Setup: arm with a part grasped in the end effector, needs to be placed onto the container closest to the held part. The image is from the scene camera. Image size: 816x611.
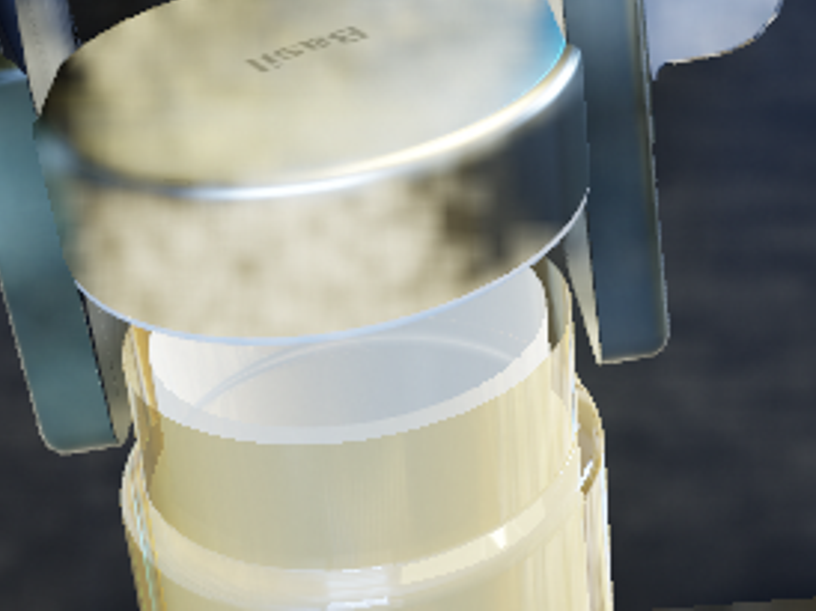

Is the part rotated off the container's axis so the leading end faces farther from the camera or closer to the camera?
farther

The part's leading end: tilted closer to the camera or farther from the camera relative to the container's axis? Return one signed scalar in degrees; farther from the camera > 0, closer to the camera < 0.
4

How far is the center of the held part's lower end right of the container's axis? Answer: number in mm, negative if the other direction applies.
0

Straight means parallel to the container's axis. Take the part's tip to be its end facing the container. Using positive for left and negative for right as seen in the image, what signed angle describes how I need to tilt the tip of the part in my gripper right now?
2°

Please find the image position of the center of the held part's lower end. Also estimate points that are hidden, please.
(331, 192)

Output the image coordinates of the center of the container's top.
(361, 424)

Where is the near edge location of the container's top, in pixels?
(380, 581)

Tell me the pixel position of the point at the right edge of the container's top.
(589, 390)

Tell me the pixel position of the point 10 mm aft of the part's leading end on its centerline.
(314, 86)

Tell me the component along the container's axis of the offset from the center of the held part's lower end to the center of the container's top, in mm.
23 mm

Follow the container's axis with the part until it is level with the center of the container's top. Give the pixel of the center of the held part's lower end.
(358, 427)

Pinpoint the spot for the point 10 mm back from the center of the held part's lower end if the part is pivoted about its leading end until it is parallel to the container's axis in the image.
(318, 82)

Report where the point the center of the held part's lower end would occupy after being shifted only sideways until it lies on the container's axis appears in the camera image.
(334, 190)

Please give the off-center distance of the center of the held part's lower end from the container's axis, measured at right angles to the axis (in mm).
1 mm
